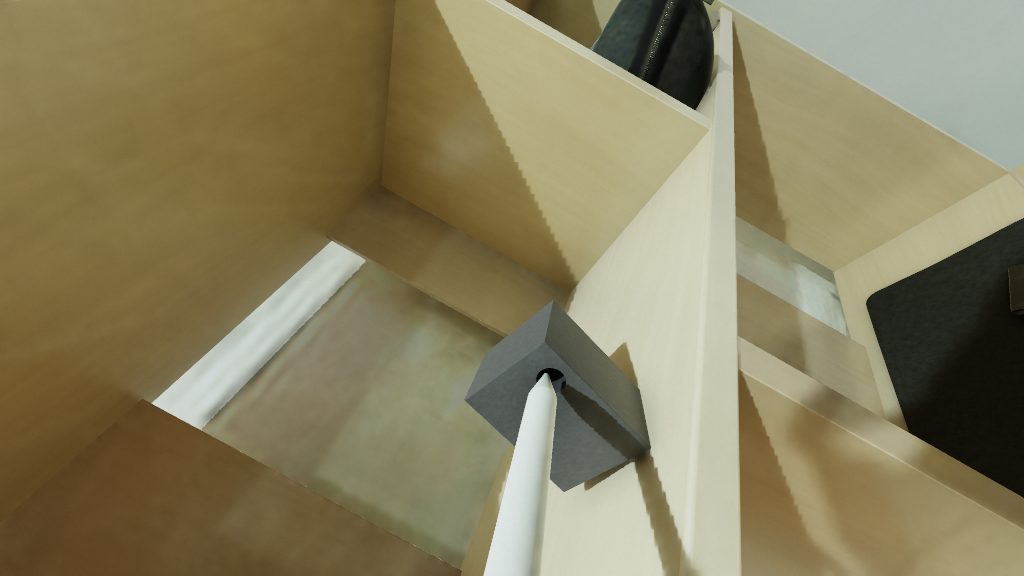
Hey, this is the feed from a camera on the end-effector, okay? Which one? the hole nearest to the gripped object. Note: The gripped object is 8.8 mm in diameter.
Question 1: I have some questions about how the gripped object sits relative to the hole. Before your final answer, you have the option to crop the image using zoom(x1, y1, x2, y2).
zoom(480, 340, 610, 470)
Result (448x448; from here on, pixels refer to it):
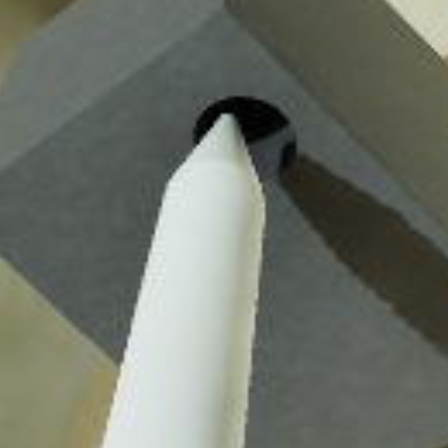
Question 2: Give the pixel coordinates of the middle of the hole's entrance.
(245,140)
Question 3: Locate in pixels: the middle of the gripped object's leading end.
(228,120)
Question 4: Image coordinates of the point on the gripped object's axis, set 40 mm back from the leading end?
(186,369)
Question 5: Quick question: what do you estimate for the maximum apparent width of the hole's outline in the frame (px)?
105 px
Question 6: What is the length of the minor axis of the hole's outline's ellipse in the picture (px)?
85 px
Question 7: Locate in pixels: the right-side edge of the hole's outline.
(297,150)
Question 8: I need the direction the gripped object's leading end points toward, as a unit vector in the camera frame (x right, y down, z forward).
[0.16, -0.22, 0.96]
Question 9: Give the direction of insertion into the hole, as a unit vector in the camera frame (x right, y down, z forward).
[0.19, -0.38, 0.90]
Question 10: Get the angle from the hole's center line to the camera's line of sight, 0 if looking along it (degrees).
37°
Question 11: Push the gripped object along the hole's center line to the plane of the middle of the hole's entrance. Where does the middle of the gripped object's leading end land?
(230,112)
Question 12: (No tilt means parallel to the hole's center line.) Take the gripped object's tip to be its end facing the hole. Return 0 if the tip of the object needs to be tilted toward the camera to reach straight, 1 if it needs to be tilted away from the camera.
0
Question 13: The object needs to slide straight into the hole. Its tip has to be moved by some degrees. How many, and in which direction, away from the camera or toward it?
10 degrees, toward the camera.
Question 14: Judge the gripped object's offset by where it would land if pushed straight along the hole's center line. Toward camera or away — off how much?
3.0 mm toward the camera.
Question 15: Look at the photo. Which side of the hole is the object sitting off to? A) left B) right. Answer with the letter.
A
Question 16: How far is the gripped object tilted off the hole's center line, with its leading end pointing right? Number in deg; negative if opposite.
0
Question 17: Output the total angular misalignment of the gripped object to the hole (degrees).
10°
